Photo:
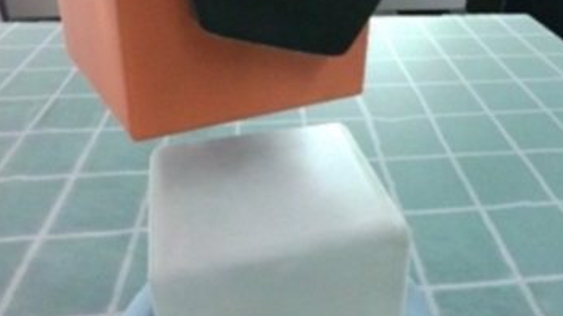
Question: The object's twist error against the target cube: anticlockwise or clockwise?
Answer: The twist error is anticlockwise.
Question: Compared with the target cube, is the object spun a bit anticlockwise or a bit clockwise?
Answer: anticlockwise
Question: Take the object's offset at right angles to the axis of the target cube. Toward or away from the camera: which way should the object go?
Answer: Toward the camera
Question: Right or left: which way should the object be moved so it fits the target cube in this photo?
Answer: right
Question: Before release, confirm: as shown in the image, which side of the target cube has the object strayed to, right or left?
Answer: Left
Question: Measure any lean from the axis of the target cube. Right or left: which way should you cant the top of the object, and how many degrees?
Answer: Left, 4 degrees
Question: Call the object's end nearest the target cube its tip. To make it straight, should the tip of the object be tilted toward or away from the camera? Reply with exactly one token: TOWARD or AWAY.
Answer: AWAY
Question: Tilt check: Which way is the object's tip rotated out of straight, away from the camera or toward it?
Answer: The tip is rotated 2° toward the camera.
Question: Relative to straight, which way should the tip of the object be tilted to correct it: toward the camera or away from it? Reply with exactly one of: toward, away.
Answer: away
